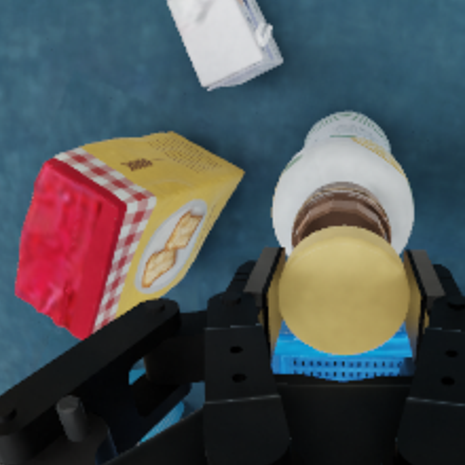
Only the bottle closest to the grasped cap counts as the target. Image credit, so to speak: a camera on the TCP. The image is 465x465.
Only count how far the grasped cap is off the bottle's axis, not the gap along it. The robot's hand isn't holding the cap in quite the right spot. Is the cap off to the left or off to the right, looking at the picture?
It's off to the right.
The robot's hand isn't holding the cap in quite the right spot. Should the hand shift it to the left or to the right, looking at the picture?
It should shift it to the left.
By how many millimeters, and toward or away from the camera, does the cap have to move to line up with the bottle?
3 mm toward the camera.
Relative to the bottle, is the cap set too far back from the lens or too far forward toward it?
Too far back from the lens, 3 mm.
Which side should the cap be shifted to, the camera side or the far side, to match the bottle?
The camera side, 3 mm.
